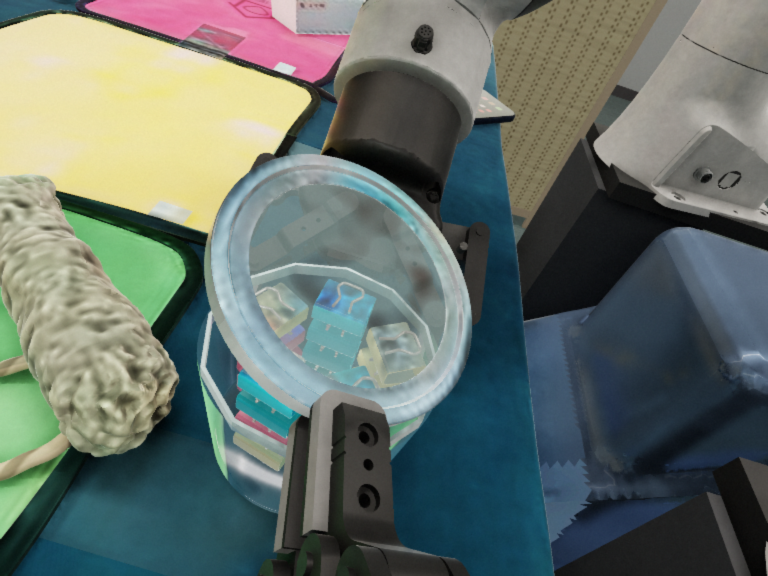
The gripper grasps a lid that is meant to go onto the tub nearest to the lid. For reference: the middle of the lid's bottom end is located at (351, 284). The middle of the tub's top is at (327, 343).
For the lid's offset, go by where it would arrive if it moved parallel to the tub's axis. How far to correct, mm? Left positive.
2.5 mm
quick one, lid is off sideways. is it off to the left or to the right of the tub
to the right
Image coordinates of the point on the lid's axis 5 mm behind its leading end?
(358, 278)
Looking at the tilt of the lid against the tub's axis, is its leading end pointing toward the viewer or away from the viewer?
away
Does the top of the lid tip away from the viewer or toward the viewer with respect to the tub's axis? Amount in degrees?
11° toward
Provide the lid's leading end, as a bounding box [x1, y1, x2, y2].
[203, 166, 459, 430]
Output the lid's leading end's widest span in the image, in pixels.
289
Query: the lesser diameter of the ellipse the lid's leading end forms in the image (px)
225
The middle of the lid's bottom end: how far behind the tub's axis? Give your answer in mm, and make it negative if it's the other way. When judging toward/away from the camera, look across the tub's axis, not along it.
5.0
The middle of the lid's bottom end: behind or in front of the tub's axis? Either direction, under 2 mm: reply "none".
behind
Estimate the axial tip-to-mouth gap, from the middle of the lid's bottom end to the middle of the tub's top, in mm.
30.9
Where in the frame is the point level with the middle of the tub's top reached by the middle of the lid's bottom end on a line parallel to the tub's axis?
(336, 336)
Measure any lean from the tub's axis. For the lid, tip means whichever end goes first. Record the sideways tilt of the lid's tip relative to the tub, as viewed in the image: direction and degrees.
Left, 20°
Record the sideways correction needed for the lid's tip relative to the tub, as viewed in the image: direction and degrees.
Right, 20°
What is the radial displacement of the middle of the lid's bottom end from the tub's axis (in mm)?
5.6
